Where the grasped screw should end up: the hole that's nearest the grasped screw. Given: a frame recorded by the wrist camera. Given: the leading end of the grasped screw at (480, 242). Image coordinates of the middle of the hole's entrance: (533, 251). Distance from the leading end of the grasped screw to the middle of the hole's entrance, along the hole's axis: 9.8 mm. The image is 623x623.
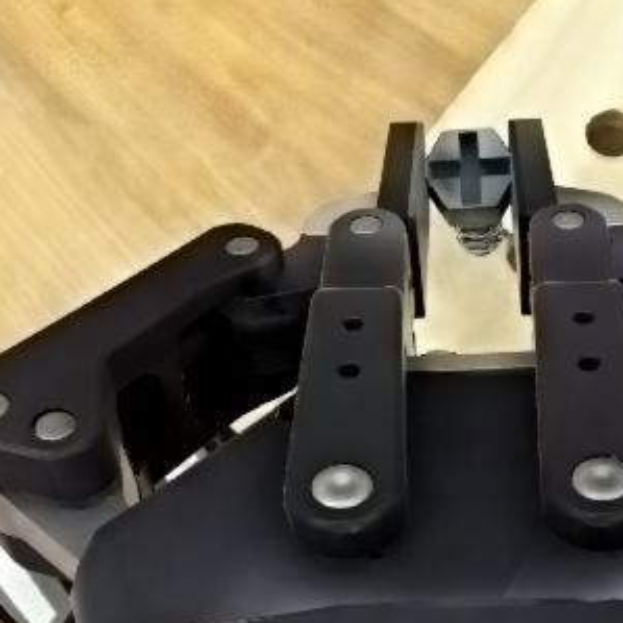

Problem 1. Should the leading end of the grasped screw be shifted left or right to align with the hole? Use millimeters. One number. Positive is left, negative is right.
-13.0

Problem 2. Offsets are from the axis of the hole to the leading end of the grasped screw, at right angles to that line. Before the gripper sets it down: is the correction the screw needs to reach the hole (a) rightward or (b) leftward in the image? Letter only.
a

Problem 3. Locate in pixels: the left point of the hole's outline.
(505, 254)

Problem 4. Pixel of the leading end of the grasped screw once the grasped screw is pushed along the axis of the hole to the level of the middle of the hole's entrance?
(482, 254)

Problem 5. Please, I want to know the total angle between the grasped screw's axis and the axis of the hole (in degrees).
1.6
